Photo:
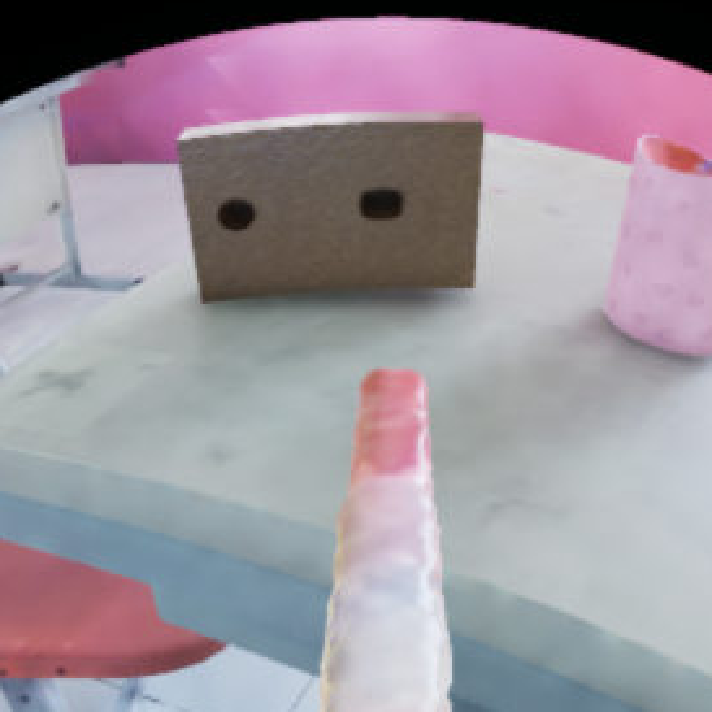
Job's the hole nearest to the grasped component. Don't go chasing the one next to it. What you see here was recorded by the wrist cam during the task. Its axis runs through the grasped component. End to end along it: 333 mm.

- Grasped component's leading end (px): (393, 391)
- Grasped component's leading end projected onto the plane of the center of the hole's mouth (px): (380, 204)
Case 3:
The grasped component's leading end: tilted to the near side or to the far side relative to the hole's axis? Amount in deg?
7° to the far side
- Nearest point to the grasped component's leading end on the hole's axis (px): (394, 391)
